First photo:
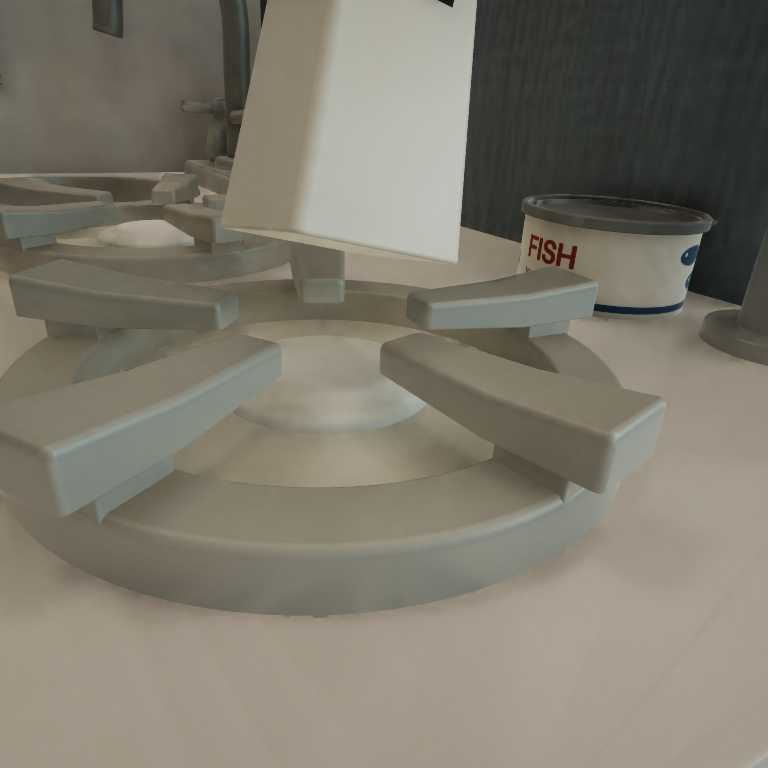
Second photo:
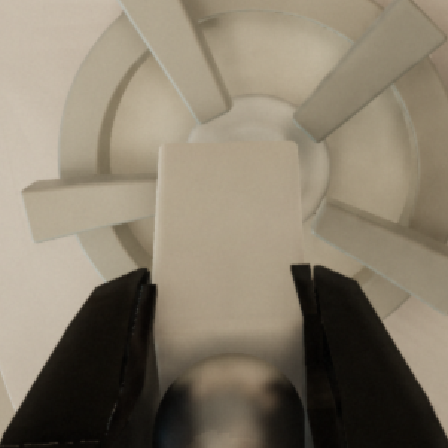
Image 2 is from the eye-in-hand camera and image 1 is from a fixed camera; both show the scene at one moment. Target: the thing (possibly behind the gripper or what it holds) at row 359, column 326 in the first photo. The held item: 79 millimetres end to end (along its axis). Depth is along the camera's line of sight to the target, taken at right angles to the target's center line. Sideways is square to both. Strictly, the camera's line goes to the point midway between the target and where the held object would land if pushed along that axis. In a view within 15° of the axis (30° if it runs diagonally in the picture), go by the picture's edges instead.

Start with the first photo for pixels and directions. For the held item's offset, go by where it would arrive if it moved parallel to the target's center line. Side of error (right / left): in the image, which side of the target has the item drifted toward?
Right
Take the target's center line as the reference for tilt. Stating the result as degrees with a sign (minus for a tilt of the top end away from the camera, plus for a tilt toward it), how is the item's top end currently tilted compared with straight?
-14°
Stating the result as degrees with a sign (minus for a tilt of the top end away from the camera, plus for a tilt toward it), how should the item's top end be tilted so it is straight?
+14°
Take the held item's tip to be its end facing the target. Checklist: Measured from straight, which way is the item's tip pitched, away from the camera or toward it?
The tip is pitched 14° toward the camera.
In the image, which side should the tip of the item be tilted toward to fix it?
Right
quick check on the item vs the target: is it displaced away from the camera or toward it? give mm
toward the camera, 4 mm
